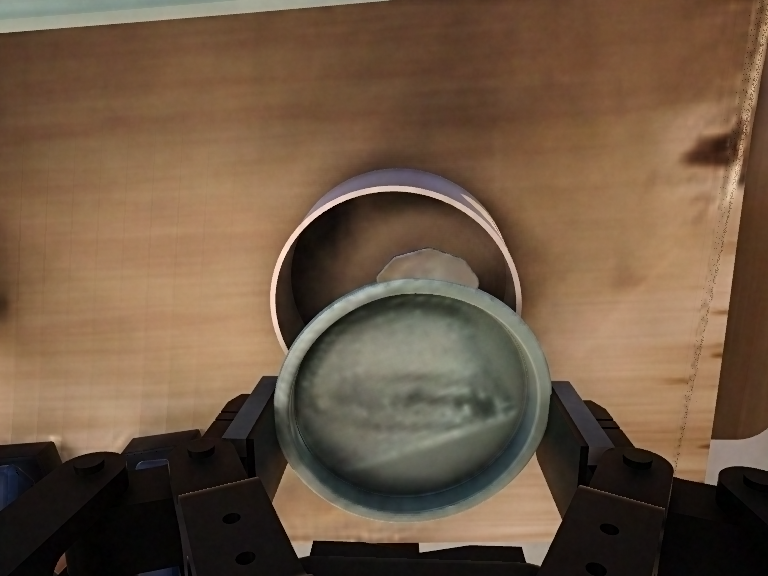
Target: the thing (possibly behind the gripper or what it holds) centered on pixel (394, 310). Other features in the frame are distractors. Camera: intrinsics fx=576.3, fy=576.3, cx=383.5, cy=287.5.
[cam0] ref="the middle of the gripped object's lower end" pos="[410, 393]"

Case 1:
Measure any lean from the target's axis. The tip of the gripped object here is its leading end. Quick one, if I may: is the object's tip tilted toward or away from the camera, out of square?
Away
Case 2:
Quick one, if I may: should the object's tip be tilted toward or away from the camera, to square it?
Toward
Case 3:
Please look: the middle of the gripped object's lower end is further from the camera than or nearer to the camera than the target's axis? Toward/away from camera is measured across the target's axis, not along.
further
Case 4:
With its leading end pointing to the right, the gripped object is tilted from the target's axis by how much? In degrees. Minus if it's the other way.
-7.4
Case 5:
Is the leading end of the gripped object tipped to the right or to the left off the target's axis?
left
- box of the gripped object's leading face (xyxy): [297, 286, 522, 487]
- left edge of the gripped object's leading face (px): [295, 391]
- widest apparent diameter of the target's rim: 241 px
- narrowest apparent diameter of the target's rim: 219 px
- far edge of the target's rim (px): [387, 413]
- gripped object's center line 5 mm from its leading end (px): [413, 403]
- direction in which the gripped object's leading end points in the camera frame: [-0.07, -0.34, 0.94]
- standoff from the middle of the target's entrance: 6 mm
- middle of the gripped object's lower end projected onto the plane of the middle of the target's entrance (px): [411, 380]
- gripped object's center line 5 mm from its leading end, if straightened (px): [410, 404]
